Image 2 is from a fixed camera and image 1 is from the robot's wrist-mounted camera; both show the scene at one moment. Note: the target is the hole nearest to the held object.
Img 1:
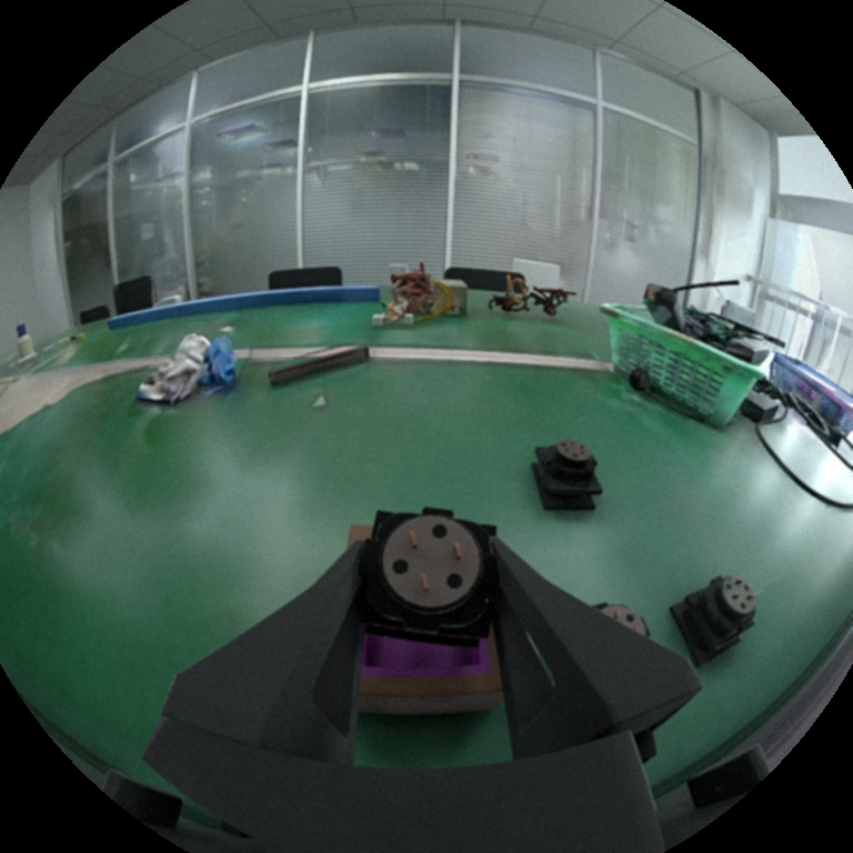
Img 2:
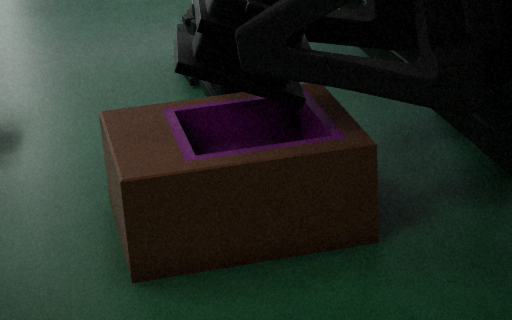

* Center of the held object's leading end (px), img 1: (427,584)
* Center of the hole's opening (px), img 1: (419,614)
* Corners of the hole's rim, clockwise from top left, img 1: (368,567), (467,567), (480,664), (359,665)
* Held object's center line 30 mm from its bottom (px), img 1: (430,564)
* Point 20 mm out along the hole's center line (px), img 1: (420,588)
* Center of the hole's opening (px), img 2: (250,122)
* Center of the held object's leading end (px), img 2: (235,73)
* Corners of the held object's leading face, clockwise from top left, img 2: (173,40), (289,74), (302,109), (174,72)
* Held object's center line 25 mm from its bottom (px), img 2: (257,4)
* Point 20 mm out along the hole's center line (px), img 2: (246,68)
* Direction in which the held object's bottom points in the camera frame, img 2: [-0.31, 0.90, 0.32]
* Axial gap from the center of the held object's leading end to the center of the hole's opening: 18 mm
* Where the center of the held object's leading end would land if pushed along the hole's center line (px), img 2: (238,121)
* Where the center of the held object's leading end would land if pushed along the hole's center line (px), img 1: (425,606)
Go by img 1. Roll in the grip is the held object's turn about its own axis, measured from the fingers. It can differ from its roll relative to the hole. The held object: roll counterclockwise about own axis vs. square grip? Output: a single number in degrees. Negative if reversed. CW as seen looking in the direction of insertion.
-9
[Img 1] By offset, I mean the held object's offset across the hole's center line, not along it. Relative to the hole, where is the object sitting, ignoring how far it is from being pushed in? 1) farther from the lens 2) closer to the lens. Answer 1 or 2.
1
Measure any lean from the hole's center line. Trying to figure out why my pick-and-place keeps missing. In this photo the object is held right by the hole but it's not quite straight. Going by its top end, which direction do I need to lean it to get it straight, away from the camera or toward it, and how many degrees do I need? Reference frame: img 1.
Away from the camera, 22°
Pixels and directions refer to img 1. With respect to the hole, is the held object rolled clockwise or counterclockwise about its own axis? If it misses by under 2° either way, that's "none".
Clockwise
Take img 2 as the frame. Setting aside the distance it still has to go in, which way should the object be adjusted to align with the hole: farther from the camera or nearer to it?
Nearer
